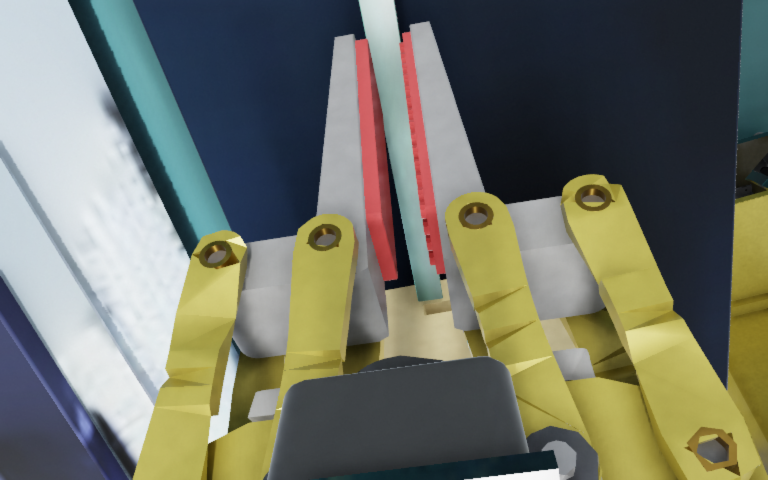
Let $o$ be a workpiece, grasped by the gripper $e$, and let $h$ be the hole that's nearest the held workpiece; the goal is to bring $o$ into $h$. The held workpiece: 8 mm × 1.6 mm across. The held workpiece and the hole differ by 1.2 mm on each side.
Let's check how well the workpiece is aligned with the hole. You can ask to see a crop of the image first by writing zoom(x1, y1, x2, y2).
zoom(380, 240, 480, 340)
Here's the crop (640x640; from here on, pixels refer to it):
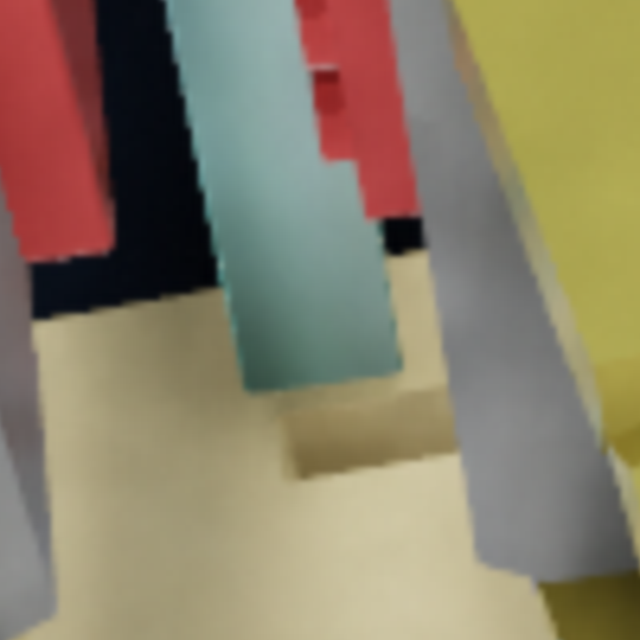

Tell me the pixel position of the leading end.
(323, 375)

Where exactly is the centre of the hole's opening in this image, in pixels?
(383, 430)

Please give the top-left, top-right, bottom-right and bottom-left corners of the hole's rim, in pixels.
(275, 415), (482, 378), (492, 446), (283, 483)

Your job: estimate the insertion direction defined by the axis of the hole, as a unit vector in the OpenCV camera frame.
[0.23, 0.60, 0.77]

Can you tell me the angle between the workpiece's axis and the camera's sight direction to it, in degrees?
45°

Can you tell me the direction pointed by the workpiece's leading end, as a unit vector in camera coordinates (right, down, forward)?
[0.17, 0.76, 0.63]

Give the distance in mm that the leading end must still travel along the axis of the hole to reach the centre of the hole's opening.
1.3 mm

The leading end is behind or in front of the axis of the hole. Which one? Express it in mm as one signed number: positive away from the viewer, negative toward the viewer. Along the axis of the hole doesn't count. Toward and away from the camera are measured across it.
3.4

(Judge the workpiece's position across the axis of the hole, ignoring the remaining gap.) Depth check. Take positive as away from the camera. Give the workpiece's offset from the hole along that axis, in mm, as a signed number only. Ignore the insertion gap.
+3.4

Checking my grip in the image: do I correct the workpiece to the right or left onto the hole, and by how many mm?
Right, 2.0 mm

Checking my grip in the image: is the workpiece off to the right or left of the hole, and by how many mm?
Left, 2.0 mm

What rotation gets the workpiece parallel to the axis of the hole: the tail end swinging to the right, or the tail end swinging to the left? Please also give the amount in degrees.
left, 6°

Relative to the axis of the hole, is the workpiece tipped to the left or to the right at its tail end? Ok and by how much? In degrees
right, 6°

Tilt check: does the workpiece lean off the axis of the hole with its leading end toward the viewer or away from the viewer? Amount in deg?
toward, 11°

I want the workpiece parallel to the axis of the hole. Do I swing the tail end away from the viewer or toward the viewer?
toward

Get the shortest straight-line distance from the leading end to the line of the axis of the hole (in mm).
3.9 mm
